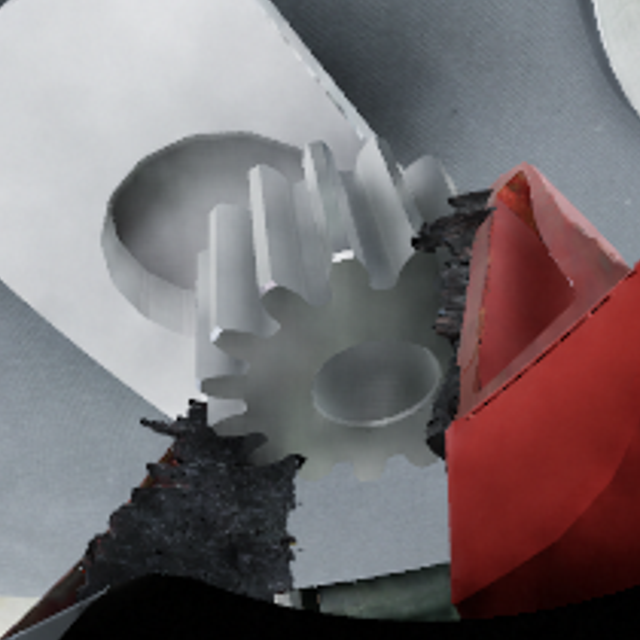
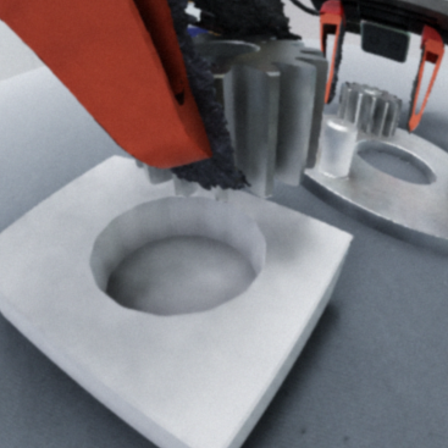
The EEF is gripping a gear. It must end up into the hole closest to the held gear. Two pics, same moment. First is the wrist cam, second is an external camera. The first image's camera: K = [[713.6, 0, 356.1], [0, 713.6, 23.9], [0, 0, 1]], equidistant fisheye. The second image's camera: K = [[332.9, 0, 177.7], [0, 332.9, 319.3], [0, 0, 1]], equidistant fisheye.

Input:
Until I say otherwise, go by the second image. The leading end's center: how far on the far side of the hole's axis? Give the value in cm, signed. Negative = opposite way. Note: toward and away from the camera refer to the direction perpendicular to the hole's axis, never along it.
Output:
1.3
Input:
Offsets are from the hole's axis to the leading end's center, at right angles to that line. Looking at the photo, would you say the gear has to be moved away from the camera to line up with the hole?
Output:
No
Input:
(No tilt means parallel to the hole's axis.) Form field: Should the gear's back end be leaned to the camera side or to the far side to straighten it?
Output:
The back end should be leaned 4.3° to the far side.
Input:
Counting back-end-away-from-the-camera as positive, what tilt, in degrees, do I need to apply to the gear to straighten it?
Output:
4.3 degrees
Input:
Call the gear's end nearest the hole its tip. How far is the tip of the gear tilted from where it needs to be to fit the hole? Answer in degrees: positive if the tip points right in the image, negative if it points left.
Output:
+2.0°
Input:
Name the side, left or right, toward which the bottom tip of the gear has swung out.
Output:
right
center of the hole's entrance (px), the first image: (227,245)
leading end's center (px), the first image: (343,261)
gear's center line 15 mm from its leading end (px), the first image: (361,330)
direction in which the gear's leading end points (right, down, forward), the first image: [-0.17, -0.33, 0.93]
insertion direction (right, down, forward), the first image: [-0.23, -0.27, 0.94]
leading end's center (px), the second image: (225,148)
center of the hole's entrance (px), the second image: (176,244)
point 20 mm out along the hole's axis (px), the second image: (168,172)
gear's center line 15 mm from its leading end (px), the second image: (222,91)
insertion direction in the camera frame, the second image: [0.08, 0.58, 0.81]
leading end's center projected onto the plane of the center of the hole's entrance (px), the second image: (225,212)
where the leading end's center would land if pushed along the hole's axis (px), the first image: (319,199)
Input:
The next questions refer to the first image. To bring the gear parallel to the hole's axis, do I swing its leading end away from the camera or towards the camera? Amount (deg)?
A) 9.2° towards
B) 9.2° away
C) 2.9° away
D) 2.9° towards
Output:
C
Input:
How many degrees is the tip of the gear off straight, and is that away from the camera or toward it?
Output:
2.9°, toward the camera
